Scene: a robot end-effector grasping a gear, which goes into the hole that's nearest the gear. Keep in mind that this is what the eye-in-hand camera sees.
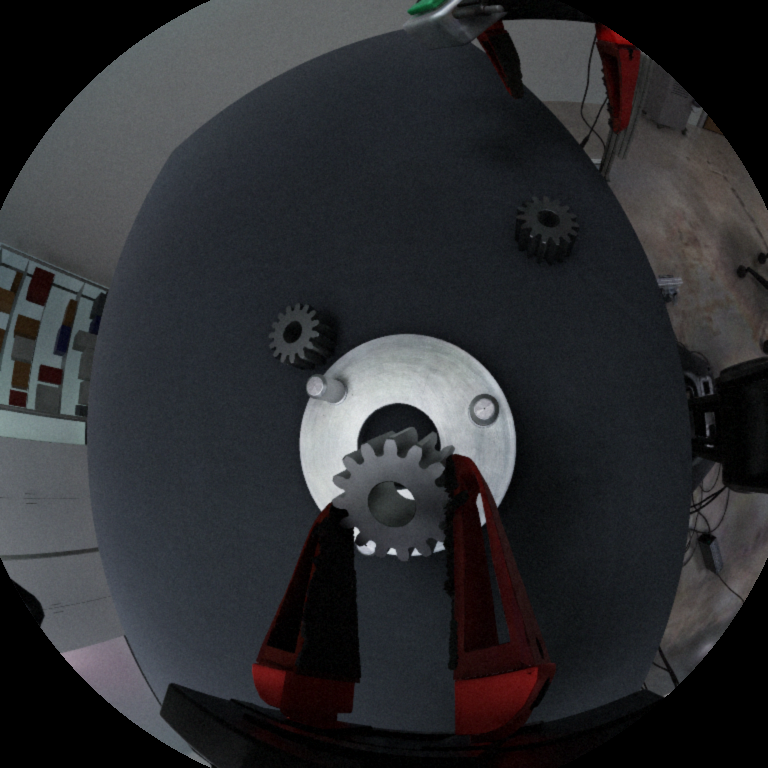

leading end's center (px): (412,481)
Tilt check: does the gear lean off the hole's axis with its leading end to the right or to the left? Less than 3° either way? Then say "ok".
ok
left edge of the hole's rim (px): (357,446)
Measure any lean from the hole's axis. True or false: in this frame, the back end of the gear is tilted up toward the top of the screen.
False
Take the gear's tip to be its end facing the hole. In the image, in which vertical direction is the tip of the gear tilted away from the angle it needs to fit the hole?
Up
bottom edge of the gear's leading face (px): (413,529)
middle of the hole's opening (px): (397,446)
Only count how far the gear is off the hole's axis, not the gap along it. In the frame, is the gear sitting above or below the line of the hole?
Below
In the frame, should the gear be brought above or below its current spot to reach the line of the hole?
Above
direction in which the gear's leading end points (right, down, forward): [0.35, 0.02, 0.94]
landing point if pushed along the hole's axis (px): (434,465)
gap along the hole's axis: 55.1 mm
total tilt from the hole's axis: 8°
